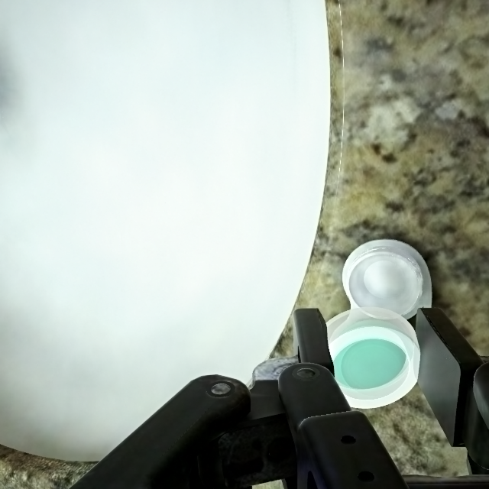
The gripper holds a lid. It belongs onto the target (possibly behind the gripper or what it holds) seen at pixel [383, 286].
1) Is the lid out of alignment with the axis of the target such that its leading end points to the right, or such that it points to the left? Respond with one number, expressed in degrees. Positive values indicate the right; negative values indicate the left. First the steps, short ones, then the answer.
Leading end at [364, 350]
10 mm back along its center line: [370, 372]
If it were straight, that would be at [360, 368]
The difference has a component of 10.5 px to the right
At about 3.63 px/mm, that's 10.5 / 3.63 = 2.9 mm
Its back end leans asin(2.9 / 10) = 17° that way, so its leading end points to the left
Answer: -17

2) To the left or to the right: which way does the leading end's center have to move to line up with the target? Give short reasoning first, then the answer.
Leading end at [364, 350], target at [383, 286]
Gap along the axis ≈ 42.3 mm
Pushed straight on, it lands at [377, 292]
Its miss has a component of 5.1 px to the left
Scale that way ≈ 2.84 px/mm
Offset = 5.1 / 2.84 = 1.8 mm
Answer: Right

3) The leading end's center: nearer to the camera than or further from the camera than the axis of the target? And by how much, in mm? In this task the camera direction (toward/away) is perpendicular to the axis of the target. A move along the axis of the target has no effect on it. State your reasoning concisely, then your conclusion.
Leading end at [364, 350], target at [383, 286]
Gap along the axis ≈ 42.3 mm
Pushed straight on, it lands at [377, 292]
Its miss has a component of 6.8 px further from the camera
Scale that way ≈ 2.5 px/mm
Offset = 6.8 / 2.5 = 2.7 mm
Answer: 2.7 mm further
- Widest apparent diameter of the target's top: 77 px
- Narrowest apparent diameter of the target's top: 67 px
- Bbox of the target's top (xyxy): [345, 251, 422, 320]
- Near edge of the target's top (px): [390, 251]
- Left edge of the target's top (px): [346, 278]
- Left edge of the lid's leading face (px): [311, 347]
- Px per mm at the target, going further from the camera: 2.5
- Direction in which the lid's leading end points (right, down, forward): [0.01, -0.46, 0.89]
